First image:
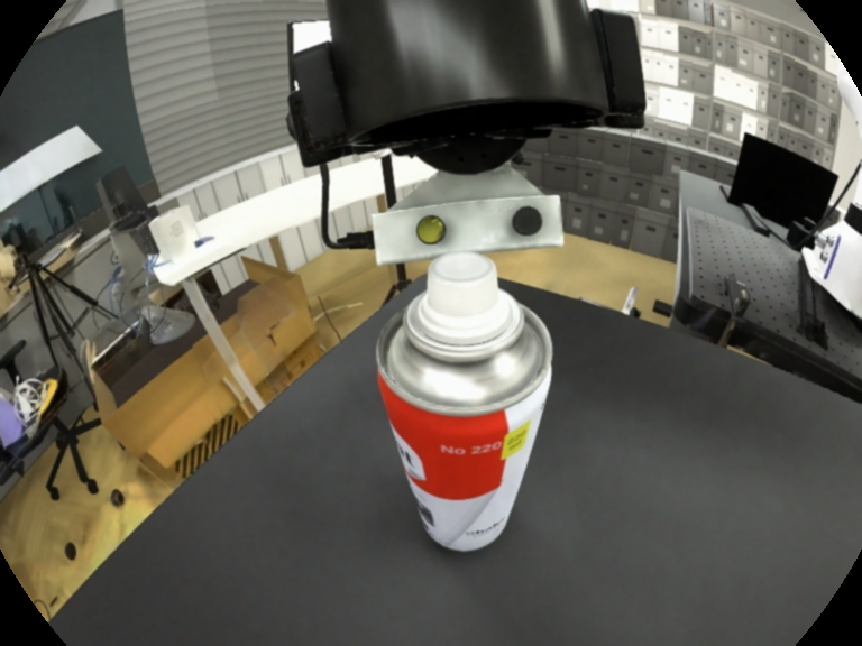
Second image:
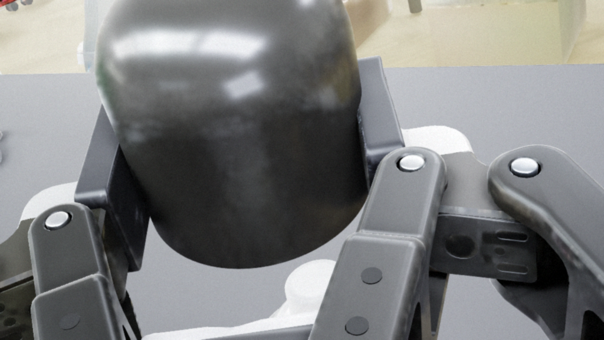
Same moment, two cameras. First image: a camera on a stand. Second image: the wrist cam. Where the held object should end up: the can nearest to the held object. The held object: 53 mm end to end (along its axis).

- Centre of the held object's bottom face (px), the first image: (477, 124)
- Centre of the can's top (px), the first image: (462, 265)
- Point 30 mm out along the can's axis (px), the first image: (455, 139)
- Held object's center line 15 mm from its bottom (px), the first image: (466, 57)
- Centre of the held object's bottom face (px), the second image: (260, 180)
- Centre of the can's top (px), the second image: (314, 279)
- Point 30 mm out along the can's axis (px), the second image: (282, 184)
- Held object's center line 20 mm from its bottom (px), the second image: (241, 114)
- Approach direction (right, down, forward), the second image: [0.26, 0.82, 0.51]
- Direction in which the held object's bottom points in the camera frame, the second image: [0.16, 0.72, 0.67]
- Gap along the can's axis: 33.1 mm
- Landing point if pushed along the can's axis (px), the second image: (297, 285)
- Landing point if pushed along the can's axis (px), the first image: (481, 263)
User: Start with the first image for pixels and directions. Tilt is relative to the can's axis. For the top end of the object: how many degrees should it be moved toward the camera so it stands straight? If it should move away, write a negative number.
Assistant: +11°
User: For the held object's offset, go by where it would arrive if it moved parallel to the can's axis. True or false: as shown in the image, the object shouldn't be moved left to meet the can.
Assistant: False
